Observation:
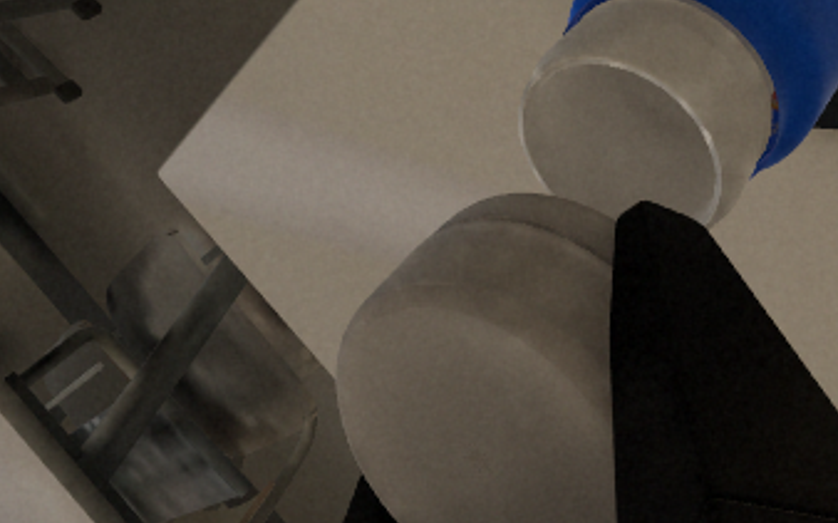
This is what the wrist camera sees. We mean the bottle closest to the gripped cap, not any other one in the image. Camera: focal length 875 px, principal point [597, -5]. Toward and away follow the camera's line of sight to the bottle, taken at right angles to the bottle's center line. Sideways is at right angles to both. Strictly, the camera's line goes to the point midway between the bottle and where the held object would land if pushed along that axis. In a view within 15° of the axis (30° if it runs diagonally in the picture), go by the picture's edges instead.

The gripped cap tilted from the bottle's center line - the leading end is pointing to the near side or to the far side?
Far side

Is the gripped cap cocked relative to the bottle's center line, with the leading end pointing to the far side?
Yes

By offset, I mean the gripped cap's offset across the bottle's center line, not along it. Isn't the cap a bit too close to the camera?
No

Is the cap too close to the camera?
No.

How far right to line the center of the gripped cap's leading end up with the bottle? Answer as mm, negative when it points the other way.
-8.3

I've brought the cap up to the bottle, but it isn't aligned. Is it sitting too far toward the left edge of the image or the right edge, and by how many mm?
The right edge, 8.3 mm
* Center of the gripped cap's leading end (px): [566, 338]
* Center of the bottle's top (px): [617, 154]
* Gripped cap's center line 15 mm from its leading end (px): [503, 422]
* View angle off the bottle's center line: 45 degrees
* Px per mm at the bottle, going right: 7.2
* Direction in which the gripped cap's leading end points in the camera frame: [0.42, -0.28, 0.86]

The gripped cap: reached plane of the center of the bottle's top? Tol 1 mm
No
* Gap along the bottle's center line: 22.9 mm
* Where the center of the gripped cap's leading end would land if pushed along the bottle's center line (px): [642, 222]
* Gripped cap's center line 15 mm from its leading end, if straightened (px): [501, 437]
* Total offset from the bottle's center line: 11.6 mm
